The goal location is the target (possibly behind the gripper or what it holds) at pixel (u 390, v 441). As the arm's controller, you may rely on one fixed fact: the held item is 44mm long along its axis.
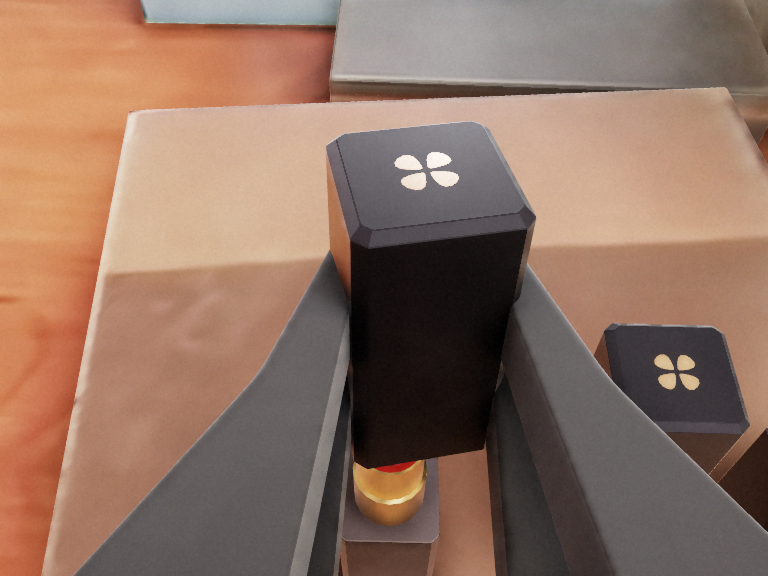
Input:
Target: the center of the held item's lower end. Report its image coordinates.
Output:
(409, 402)

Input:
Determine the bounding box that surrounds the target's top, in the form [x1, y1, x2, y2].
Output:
[354, 409, 426, 475]

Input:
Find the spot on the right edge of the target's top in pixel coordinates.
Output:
(426, 443)

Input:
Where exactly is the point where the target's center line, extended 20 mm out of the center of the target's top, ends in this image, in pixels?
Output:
(392, 386)

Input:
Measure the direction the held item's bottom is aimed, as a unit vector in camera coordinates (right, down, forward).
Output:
[-0.02, 0.71, 0.71]

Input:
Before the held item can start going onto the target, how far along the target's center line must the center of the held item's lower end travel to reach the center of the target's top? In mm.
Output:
24 mm

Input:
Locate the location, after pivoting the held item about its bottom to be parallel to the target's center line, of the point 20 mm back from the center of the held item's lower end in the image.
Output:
(414, 329)

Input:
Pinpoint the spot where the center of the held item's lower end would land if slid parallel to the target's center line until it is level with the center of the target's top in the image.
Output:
(405, 466)

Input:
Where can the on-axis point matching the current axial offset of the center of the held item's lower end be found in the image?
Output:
(392, 374)

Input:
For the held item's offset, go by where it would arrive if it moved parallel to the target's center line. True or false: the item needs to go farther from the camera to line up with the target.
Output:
True

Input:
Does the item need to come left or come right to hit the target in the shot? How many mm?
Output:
Left, 3 mm

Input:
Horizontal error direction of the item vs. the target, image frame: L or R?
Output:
R

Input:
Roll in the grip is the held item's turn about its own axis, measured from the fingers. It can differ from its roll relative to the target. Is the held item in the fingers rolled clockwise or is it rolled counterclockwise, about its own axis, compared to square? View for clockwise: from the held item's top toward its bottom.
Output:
Counterclockwise

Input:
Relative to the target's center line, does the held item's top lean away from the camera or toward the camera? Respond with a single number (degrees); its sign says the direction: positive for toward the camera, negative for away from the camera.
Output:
-8
